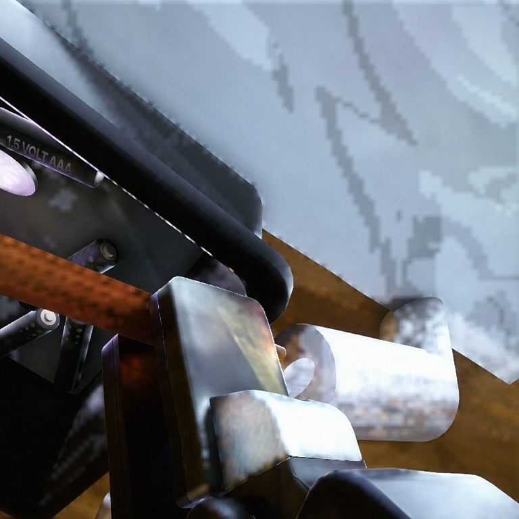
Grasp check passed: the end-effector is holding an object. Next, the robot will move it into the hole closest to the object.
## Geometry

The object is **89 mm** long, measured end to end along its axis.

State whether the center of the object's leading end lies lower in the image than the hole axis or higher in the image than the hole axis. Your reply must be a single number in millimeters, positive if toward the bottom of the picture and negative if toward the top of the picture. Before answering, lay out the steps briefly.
Leading end at (270,364), hole at (294,378)
Gap along the axis ≈ 10.7 mm
Pushed straight in, it lands at (304,369)
Its miss has a component of 10.8 px toward the top of the picture
Scale that way ≈ 4.37 px/mm
Offset = 10.8 / 4.37 = 2.5 mm
So: -2.5

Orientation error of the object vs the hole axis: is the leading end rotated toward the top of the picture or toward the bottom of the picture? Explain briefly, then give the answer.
Leading end at (270,364)
50 mm back along its center line: (51,283)
If it were straight, that would be at (40,330)
The difference has a component of 49.2 px toward the top of the picture
At about 6.13 px/mm, that's 49.2 / 6.13 = 8.0 mm
Its back end leans asin(8.0 / 50) = 9° that way, so its leading end points toward the bottom of the picture
So: Down

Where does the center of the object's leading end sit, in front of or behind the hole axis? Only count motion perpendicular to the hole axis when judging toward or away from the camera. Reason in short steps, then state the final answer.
Leading end at (270,364), hole at (294,378)
Gap along the axis ≈ 10.7 mm
Pushed straight in, it lands at (304,369)
Its miss has a component of 8.7 px toward the viewer
Scale that way ≈ 3.01 px/mm
Offset = 8.7 / 3.01 = 2.9 mm
So: In front

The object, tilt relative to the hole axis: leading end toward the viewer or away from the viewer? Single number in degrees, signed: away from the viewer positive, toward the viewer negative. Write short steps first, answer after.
If it were straight, the object would be seen about 49° from end-on
It's seen about 52° from end-on
Its back end leans 52 - 49 = 3° away from the viewer, so its leading end points toward the viewer
So: -3
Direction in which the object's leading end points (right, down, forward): [0.75, 0.38, 0.54]
